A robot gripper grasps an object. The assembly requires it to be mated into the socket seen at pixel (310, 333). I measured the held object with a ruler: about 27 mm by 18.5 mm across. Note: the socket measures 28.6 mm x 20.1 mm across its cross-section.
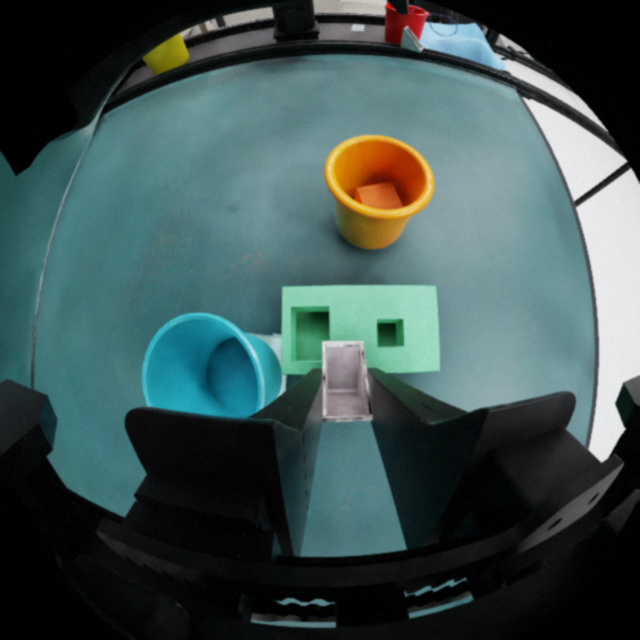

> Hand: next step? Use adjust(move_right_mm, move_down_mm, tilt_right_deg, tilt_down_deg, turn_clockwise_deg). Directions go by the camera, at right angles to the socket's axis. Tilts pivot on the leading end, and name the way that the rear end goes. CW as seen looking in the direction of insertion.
adjust(-16.1, -17.1, -3, -9, 0)

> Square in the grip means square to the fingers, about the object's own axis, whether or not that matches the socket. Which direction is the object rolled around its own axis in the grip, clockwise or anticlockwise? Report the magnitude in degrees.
0.3 degrees anticlockwise

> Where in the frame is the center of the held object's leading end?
[342, 368]

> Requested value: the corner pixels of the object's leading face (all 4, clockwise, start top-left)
[322, 340], [362, 339], [361, 395], [322, 396]

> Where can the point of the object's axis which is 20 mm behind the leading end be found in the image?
[346, 380]

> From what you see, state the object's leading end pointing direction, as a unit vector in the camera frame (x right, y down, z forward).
[0.01, -0.04, 1.00]

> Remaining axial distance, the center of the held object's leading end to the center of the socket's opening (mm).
Can't tell exactly when looking along the axis: about 1 to 15 mm. A look from the side would help.

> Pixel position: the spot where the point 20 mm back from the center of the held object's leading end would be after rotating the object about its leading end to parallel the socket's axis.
[343, 372]

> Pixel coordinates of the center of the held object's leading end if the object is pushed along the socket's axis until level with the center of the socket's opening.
[341, 367]
